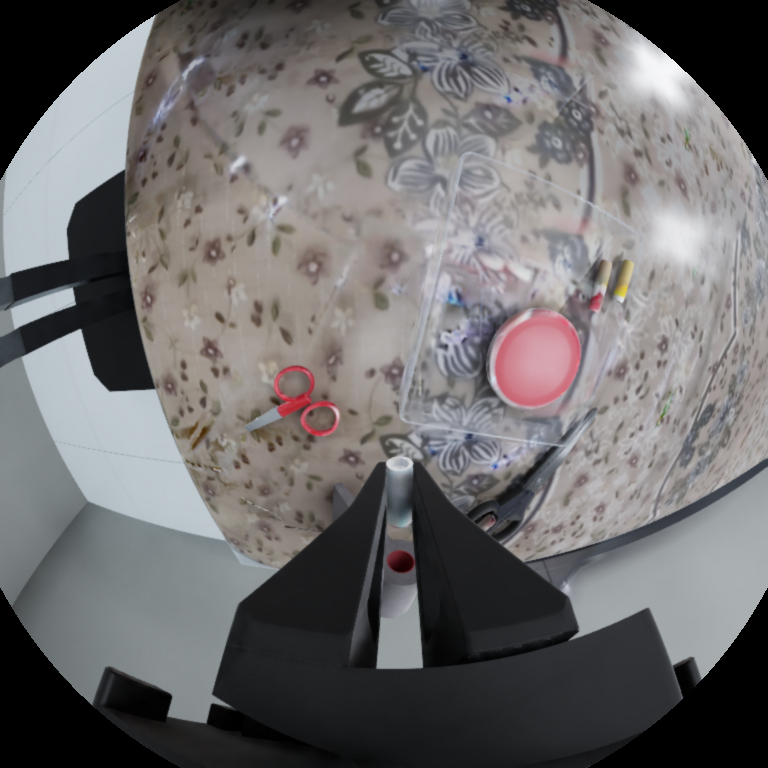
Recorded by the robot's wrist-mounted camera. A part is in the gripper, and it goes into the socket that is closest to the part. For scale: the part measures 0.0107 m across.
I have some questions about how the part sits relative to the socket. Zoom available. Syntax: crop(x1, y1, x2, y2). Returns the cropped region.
crop(290, 420, 470, 600)
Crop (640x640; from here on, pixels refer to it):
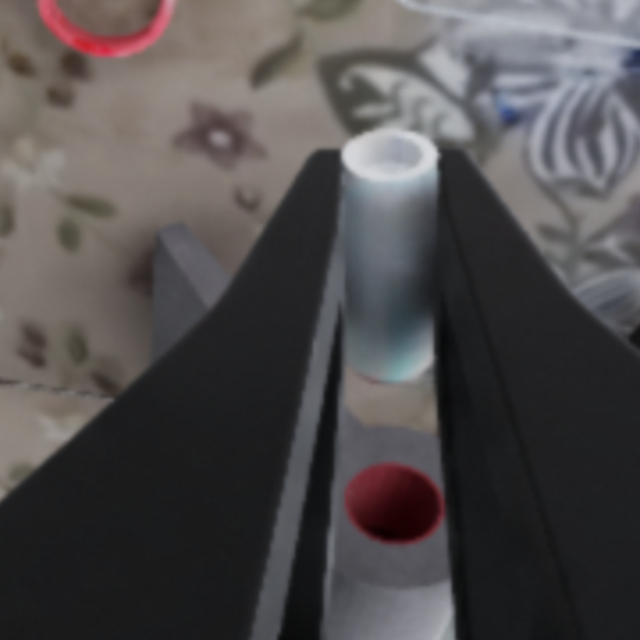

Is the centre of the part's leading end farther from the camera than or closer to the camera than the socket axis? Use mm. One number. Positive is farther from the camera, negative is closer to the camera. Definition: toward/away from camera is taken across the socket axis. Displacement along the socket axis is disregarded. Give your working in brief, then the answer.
Leading end at (388, 356), socket at (394, 503)
Gap along the axis ≈ 23.7 mm
Pushed straight in, it lands at (357, 468)
Its miss has a component of 23.9 px farther from the camera
Scale that way ≈ 6.32 px/mm
Offset = 23.9 / 6.32 = 3.8 mm
Final answer: 3.8

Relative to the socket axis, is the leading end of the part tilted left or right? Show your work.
Leading end at (388, 356)
20 mm back along its center line: (389, 220)
If it were straight, that would be at (421, 232)
The difference has a component of 34.5 px left
At about 9.87 px/mm, that's 34.5 / 9.87 = 3.5 mm
Its back end leans asin(3.5 / 20) = 10° that way, so its leading end points right
Final answer: Right

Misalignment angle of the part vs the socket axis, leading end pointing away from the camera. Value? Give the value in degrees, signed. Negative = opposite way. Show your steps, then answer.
If it were straight, the part would be seen about 41° from end-on
It's seen about 44° from end-on
Its back end leans 44 - 41 = 3° farther from the camera, so its leading end points closer to the camera
Final answer: -3

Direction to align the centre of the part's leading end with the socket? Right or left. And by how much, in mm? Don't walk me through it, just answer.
Right, 5.9 mm

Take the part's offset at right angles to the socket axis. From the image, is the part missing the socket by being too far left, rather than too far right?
Yes

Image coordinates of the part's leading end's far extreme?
(399, 324)

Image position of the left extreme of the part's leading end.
(341, 348)

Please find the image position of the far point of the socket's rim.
(405, 468)

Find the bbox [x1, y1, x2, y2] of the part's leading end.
[340, 324, 436, 390]
